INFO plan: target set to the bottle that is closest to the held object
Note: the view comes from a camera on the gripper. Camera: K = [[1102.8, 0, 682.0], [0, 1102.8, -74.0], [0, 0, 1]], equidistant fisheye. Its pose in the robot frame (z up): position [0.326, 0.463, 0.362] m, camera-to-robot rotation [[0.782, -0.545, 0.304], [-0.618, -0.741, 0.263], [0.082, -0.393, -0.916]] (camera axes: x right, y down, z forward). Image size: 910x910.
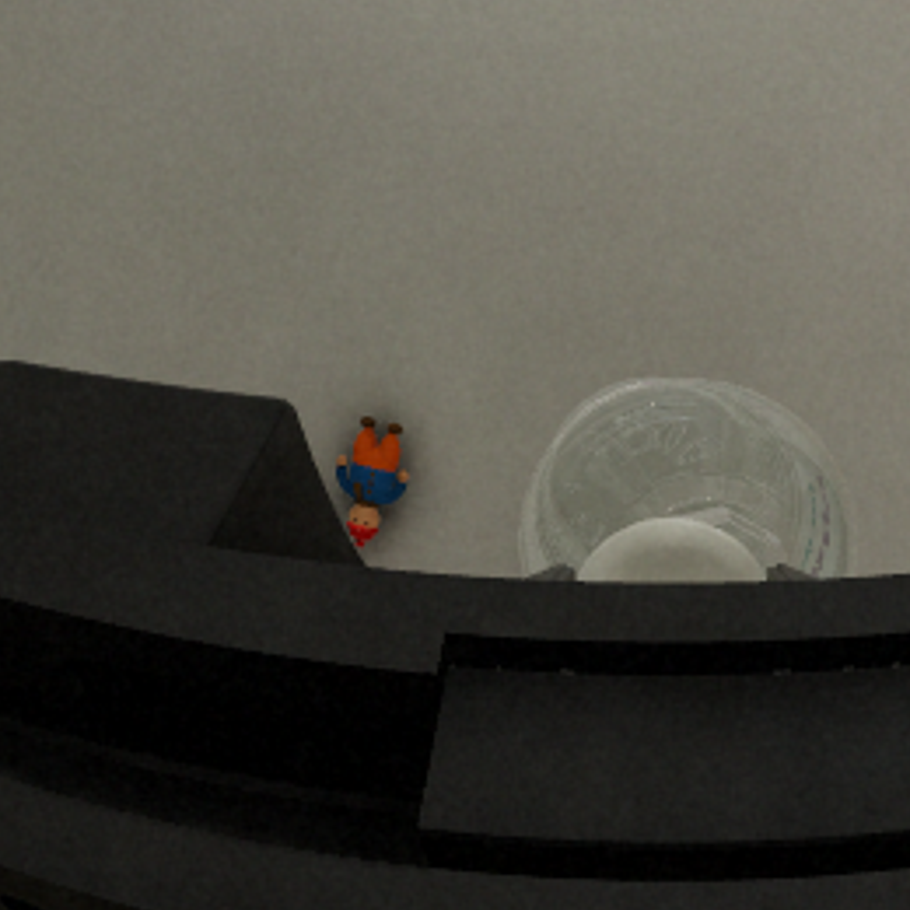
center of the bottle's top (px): x=716, y=585
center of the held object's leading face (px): x=671, y=610
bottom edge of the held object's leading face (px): x=671, y=701
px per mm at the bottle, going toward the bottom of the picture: 6.3
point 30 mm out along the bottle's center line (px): x=744, y=629
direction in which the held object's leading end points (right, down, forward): [-0.01, 0.47, 0.88]
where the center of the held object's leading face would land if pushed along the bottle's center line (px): x=669, y=604
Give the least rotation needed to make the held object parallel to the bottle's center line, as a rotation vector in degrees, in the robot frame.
[6, 0, 0]
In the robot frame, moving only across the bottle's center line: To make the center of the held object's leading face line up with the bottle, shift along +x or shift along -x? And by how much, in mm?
+x, 7.3 mm
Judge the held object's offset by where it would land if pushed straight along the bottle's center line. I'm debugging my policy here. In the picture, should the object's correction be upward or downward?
Upward
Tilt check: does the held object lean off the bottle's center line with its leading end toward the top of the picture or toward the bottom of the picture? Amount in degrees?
down, 5°
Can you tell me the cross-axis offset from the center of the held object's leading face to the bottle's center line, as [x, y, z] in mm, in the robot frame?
[7.3, -2.2, 0.0]
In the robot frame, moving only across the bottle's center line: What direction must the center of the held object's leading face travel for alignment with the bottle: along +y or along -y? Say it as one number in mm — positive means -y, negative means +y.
2.2
